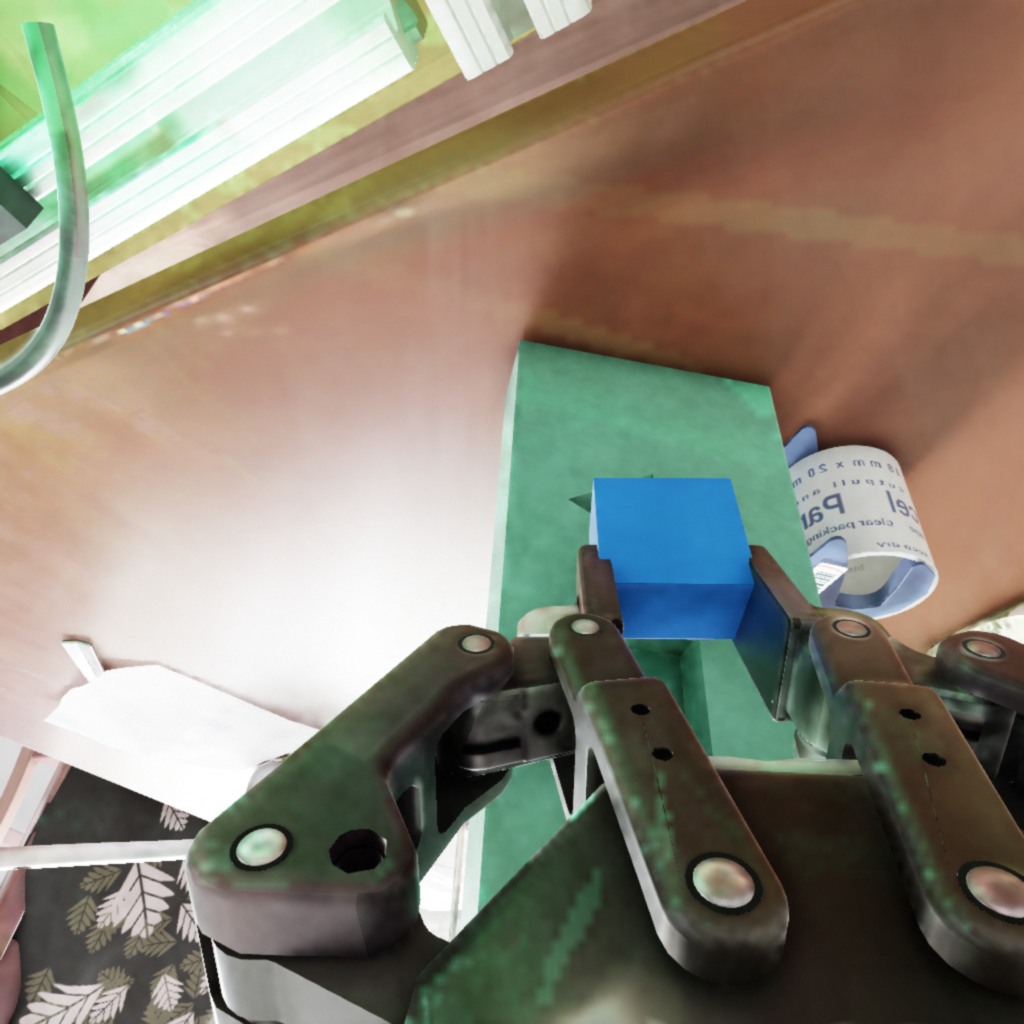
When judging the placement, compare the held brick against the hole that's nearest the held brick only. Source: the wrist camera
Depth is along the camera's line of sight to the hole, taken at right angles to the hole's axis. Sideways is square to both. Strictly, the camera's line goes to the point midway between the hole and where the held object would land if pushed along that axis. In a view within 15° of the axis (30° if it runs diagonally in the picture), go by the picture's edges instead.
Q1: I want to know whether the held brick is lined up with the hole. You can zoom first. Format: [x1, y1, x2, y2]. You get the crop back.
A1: [380, 370, 810, 800]
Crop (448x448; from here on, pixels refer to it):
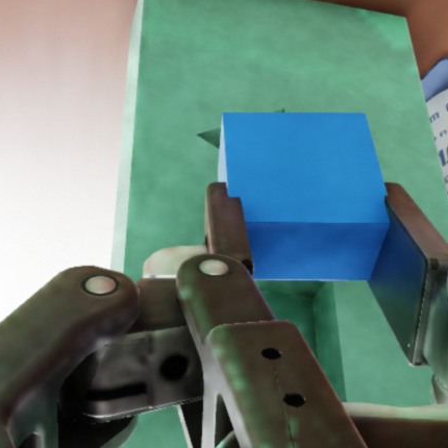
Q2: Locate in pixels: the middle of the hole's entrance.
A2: (267, 329)
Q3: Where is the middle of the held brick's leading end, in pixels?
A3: (288, 234)
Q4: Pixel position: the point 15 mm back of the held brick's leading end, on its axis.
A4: (297, 191)
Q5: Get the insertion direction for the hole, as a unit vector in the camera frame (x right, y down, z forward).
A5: [-0.19, 0.60, 0.78]
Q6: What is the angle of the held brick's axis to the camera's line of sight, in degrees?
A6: 40
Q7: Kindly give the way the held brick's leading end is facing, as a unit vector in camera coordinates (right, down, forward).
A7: [0.02, 0.71, 0.71]
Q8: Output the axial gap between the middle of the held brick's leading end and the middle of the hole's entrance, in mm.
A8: 23
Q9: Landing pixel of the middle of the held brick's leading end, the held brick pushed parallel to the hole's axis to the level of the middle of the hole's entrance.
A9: (258, 280)
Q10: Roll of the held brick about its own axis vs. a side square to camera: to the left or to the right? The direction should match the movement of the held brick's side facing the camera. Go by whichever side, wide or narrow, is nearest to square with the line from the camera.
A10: right
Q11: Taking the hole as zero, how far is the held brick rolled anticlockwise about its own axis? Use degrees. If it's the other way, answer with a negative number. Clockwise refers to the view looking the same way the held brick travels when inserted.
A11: +1
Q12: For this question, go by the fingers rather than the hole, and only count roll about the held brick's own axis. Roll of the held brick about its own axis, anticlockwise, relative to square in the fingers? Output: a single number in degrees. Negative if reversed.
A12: 0
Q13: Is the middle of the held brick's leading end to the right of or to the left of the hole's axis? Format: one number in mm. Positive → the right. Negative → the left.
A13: -9
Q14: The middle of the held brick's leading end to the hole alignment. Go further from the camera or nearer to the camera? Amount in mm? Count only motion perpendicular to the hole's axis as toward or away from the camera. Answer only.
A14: 10 mm nearer
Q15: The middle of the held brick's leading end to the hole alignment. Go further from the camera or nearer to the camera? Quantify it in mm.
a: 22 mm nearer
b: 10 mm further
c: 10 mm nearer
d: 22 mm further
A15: c
